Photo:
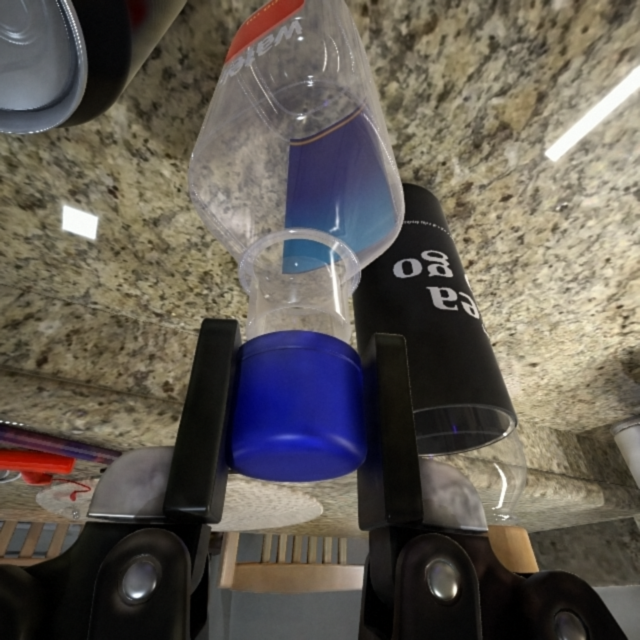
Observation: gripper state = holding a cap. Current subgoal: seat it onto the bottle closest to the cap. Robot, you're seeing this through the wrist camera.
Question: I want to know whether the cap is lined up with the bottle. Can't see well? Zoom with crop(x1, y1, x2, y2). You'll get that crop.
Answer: crop(150, 220, 430, 500)
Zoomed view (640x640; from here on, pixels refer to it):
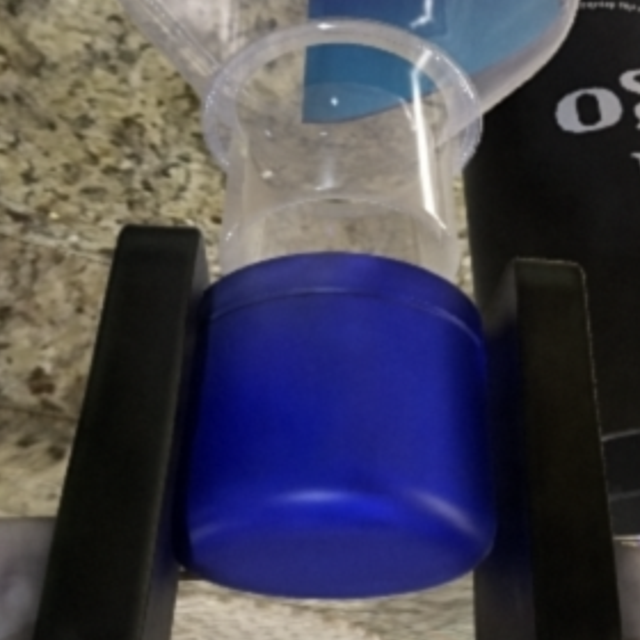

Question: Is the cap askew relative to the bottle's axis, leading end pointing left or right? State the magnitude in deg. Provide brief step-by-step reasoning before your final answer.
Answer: Leading end at [336, 334]
20 mm back along its center line: [331, 527]
If it were straight, that would be at [332, 526]
The difference has a component of 1.5 px left
At about 11.05 px/mm, that's 1.5 / 11.05 = 0.1 mm
Its tail end leans asin(0.1 / 20) = 0° that way
=> 0°

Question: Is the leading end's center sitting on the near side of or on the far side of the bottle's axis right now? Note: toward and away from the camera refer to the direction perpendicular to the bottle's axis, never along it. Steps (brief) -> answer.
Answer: Leading end at [336, 334], bottle at [339, 264]
Gap along the axis ≈ 5.9 mm
Pushed straight on, it lands at [337, 287]
Its miss has a component of 23.3 px to the far side
Scale that way ≈ 5.22 px/mm
Offset = 23.3 / 5.22 = 4.5 mm
=> far side

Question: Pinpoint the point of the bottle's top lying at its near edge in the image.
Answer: [341, 185]

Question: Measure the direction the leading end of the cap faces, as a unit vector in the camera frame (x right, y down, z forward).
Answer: [-0.01, -0.80, 0.60]

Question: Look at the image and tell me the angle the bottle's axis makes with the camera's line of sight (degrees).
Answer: 55°

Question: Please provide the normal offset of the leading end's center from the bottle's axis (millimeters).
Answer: 4.5 mm
